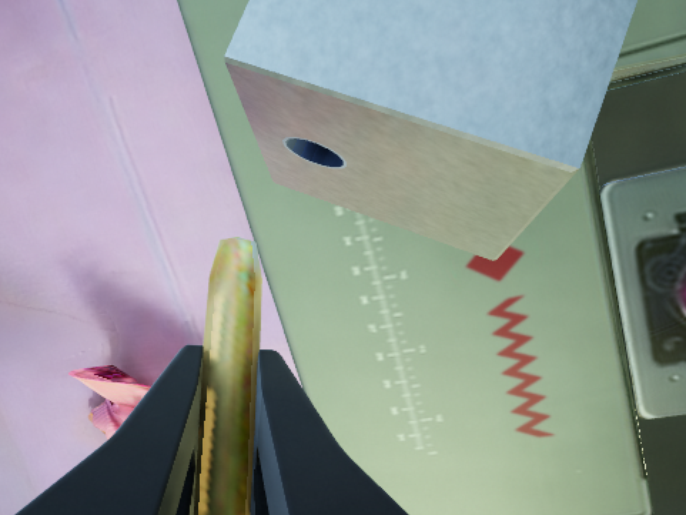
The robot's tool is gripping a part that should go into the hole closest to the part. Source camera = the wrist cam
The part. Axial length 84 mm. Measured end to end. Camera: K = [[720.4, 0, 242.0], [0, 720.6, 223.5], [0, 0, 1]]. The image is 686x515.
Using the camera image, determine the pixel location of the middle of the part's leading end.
(238, 236)

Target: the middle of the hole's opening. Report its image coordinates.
(314, 153)

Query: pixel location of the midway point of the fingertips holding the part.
(229, 376)

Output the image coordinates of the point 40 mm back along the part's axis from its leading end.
(222, 494)

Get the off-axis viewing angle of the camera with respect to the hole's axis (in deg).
73°

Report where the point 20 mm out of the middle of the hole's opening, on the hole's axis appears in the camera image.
(269, 263)

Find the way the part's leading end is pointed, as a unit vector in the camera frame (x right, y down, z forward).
[0.06, -0.99, 0.16]

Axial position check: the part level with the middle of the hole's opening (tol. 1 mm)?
no

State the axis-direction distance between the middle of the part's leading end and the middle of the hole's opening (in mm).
17.9 mm

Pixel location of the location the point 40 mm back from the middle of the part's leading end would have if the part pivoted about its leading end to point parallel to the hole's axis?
(137, 474)

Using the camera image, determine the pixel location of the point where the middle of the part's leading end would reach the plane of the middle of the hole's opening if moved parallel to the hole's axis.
(279, 138)

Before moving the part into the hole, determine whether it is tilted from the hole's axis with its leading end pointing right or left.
left

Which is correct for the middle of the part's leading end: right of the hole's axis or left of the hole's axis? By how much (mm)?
left, 6.3 mm

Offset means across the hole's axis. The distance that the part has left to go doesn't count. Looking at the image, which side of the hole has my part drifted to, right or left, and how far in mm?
Left, 6.3 mm

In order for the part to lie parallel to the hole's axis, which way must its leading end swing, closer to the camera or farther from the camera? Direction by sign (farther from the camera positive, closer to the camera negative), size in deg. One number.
0
